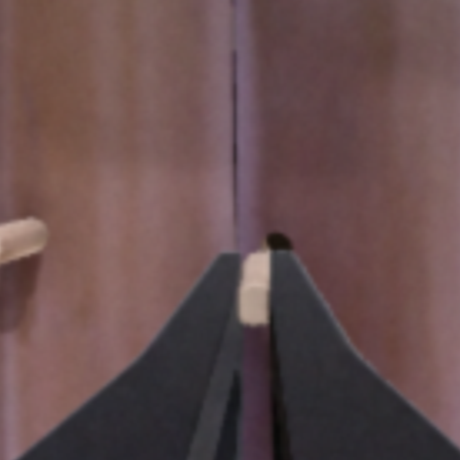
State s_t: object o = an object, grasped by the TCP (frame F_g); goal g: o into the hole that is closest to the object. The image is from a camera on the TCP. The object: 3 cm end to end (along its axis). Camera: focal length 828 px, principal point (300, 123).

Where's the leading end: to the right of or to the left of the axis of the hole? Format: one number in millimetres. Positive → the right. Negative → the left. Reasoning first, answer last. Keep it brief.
Leading end at (259, 268), hole at (276, 248)
Gap along the axis ≈ 2.5 mm
Pushed straight in, it lands at (261, 266)
Its miss has a component of 14.9 px to the left
Scale that way ≈ 6.1 px/mm
Offset = 14.9 / 6.1 = 2.4 mm
Final answer: -2.4
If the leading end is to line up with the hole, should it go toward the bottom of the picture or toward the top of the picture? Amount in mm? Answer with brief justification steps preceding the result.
Leading end at (259, 268), hole at (276, 248)
Gap along the axis ≈ 2.5 mm
Pushed straight in, it lands at (261, 266)
Its miss has a component of 17.5 px toward the bottom of the picture
Scale that way ≈ 6.14 px/mm
Offset = 17.5 / 6.14 = 2.9 mm
Final answer: Up, 2.9 mm
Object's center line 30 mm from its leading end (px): (254, 305)
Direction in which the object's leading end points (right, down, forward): [-0.03, 0.02, 1.00]
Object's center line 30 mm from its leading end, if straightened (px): (236, 305)
